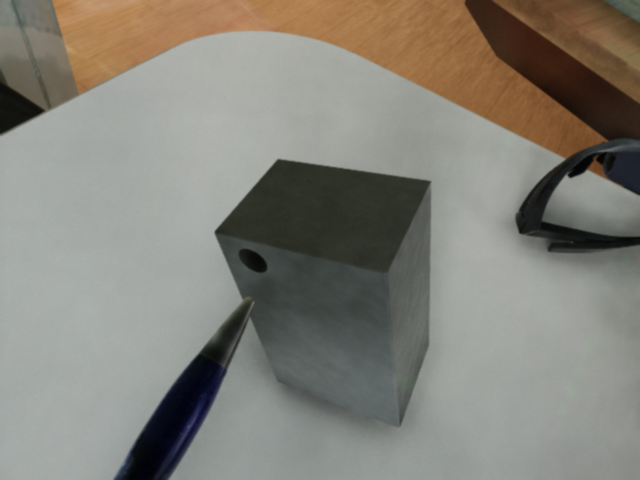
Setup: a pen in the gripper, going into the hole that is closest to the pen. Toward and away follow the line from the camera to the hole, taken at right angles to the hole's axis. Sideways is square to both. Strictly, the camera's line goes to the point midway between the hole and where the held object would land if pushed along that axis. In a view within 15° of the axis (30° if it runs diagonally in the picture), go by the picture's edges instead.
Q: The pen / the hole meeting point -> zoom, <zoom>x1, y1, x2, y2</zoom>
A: <zoom>190, 220, 390, 420</zoom>
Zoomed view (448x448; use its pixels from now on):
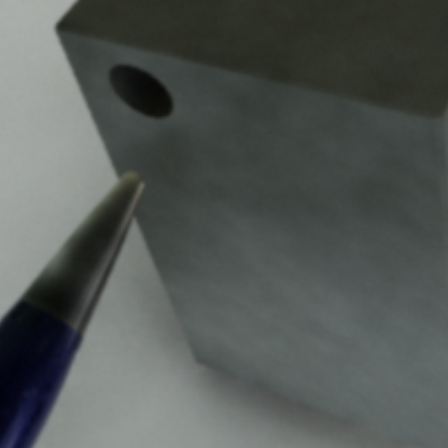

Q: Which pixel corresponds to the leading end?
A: (137, 176)

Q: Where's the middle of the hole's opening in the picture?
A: (140, 91)

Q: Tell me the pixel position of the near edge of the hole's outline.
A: (151, 75)

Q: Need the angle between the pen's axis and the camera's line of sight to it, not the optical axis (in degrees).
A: 76°

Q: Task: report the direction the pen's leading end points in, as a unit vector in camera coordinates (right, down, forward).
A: [0.45, -0.79, 0.42]

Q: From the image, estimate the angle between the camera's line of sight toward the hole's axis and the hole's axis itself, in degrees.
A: 59°

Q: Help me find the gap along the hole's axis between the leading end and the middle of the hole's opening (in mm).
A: 10 mm

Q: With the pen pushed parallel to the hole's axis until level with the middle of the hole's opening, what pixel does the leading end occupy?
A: (180, 115)

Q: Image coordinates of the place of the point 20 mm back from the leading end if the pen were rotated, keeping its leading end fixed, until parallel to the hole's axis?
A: (40, 314)

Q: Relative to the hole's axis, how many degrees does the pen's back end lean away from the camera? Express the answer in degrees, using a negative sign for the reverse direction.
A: +13

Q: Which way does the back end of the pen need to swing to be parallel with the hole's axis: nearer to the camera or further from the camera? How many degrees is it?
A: Nearer, 13°
